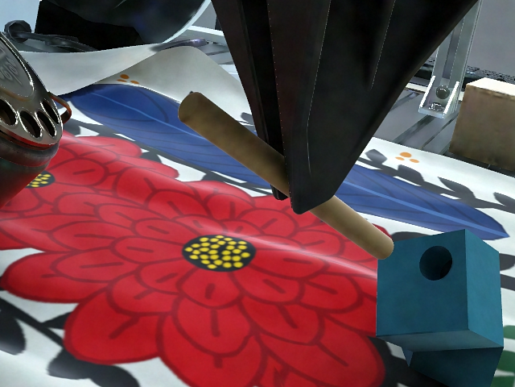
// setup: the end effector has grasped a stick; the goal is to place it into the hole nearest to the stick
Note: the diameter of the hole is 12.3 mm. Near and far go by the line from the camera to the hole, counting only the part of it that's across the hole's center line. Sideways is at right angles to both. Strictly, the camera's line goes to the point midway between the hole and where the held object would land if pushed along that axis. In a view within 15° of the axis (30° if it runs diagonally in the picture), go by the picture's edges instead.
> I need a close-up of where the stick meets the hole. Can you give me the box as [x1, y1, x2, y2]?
[300, 150, 500, 350]
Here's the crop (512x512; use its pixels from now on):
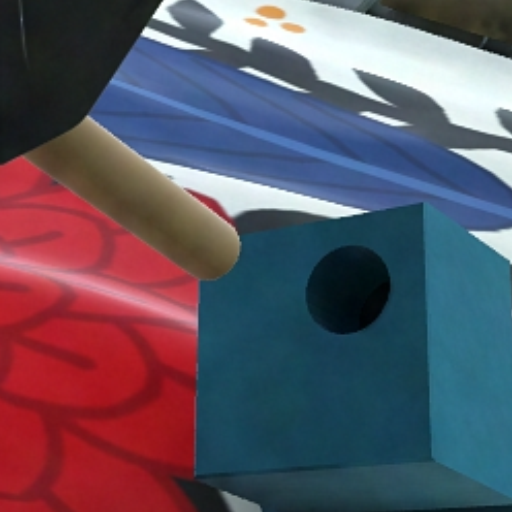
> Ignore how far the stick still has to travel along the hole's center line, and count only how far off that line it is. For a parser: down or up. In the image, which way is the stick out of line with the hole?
down
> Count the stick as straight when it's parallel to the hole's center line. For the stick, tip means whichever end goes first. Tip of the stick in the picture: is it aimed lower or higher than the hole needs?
lower
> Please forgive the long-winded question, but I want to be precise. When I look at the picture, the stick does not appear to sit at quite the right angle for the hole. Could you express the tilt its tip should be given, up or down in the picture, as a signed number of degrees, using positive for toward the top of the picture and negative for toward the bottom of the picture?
+4°
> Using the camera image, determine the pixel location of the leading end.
[214, 252]
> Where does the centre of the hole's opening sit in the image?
[347, 289]
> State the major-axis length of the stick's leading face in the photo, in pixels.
64 px
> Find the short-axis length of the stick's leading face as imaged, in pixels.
52 px
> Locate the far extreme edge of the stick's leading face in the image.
[191, 239]
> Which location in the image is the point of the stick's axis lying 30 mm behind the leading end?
[80, 154]
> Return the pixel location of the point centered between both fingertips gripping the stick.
[8, 120]
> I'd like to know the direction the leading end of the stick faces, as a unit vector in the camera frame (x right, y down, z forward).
[0.62, 0.41, 0.67]
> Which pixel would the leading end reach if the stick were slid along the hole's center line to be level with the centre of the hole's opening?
[330, 317]
